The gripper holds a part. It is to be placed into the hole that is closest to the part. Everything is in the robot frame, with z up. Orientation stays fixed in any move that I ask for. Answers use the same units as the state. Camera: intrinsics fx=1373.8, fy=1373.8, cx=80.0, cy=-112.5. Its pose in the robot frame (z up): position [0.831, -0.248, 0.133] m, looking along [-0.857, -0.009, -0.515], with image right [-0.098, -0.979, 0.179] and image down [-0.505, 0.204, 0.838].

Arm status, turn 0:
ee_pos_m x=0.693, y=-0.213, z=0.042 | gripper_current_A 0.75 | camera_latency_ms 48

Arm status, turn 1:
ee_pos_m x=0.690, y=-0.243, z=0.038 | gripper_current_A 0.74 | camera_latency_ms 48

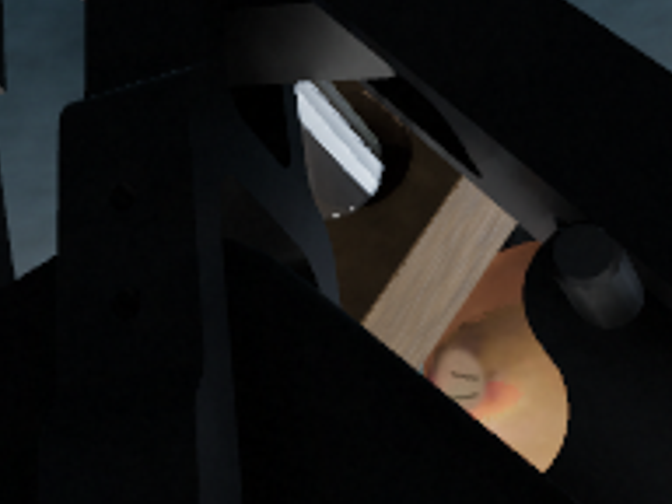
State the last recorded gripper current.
0.74 A

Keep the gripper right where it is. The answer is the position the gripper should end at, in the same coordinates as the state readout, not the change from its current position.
x=0.690, y=-0.243, z=0.038
